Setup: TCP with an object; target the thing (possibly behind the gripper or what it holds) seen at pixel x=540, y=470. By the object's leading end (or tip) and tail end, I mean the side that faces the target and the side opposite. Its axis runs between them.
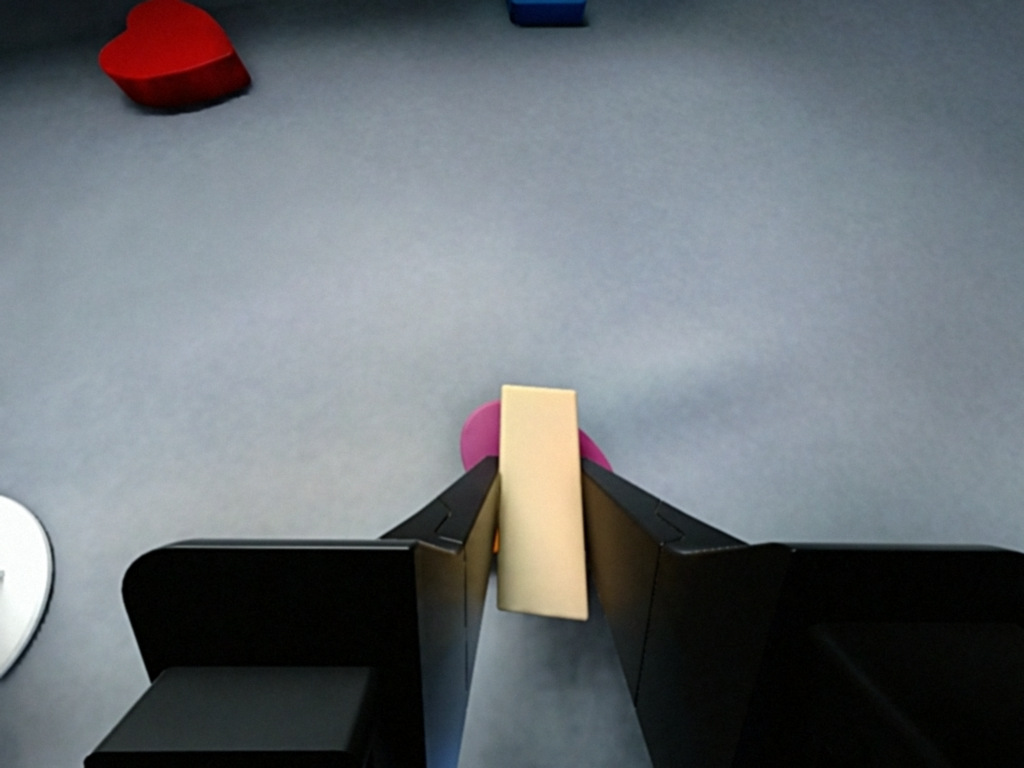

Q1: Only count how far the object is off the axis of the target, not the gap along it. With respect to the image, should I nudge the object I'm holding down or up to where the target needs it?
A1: up
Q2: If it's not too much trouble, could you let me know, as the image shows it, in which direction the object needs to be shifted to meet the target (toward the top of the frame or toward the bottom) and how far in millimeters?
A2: Toward the top of the frame, 6.7 mm
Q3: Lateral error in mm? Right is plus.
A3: -2.7 mm
